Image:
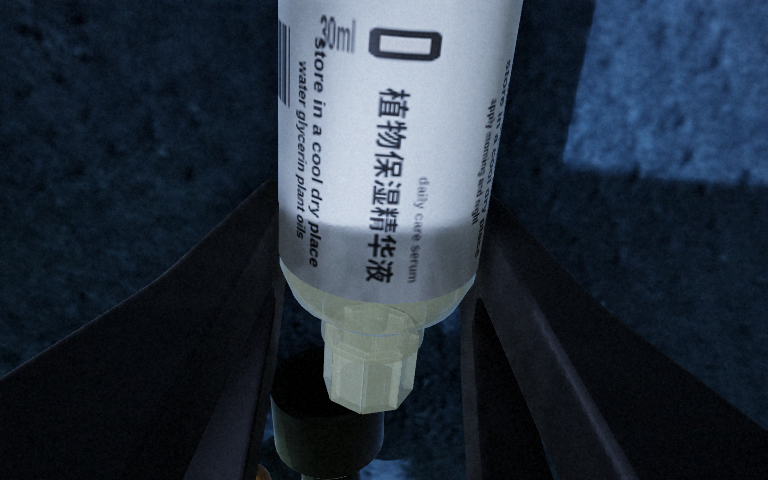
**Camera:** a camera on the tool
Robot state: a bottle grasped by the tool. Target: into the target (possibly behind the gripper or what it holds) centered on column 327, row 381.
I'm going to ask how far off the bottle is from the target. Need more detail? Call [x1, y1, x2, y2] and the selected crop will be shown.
[100, 10, 570, 480]
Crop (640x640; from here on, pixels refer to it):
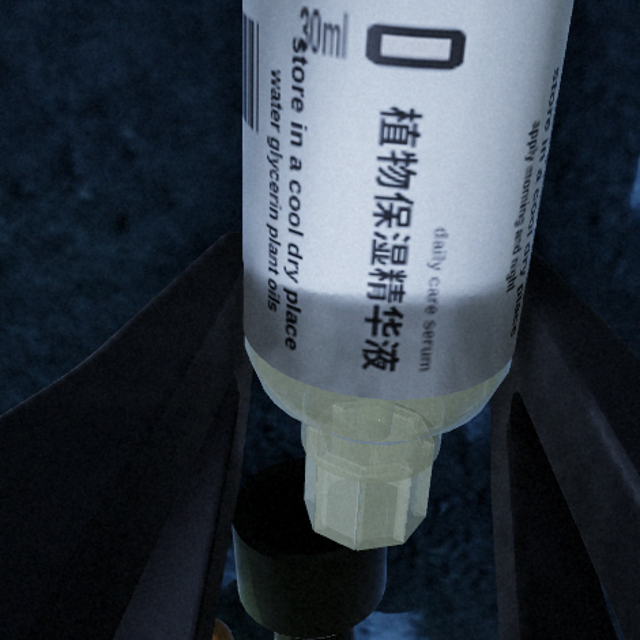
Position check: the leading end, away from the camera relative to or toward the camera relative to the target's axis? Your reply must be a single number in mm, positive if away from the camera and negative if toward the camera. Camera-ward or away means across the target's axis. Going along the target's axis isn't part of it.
-2.2
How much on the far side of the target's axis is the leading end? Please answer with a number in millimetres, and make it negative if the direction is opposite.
-2.2
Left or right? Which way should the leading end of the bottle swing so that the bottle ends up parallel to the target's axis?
Right
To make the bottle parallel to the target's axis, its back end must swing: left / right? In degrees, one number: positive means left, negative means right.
4
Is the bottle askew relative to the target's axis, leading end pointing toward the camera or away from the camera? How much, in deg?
0 deg
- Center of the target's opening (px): (309, 506)
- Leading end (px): (364, 507)
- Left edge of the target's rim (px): (242, 508)
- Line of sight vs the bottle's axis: 49 deg
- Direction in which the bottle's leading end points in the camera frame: [-0.07, 0.87, 0.48]
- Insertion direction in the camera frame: [-0.01, 0.87, 0.49]
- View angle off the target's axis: 49 deg
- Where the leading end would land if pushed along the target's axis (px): (364, 517)
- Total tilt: 4 deg
